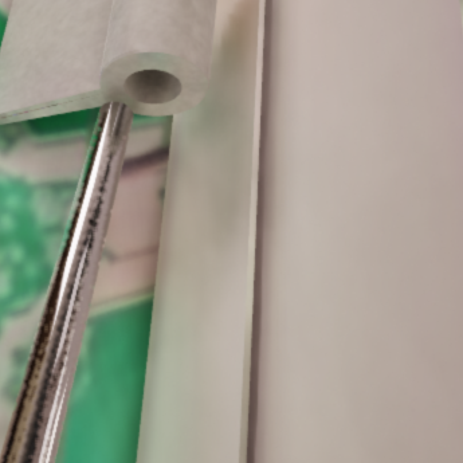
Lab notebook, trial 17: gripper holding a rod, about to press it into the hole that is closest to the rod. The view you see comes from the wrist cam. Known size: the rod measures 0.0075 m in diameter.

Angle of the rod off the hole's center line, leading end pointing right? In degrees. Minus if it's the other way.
3
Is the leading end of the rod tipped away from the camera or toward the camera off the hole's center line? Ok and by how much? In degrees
Away, 14 degrees
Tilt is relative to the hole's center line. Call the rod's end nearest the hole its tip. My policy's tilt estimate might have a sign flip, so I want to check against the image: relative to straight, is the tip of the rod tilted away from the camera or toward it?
The tip is tilted away from the camera.
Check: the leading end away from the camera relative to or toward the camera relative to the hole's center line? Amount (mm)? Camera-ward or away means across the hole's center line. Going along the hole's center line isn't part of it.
Away, 8 mm
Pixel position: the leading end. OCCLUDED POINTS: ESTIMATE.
(116, 114)
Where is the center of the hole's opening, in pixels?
(152, 87)
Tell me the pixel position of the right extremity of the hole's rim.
(181, 90)
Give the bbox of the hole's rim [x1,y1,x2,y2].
[123, 69, 181, 103]
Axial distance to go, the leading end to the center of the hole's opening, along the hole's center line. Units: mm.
2 mm
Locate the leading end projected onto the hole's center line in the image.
(150, 98)
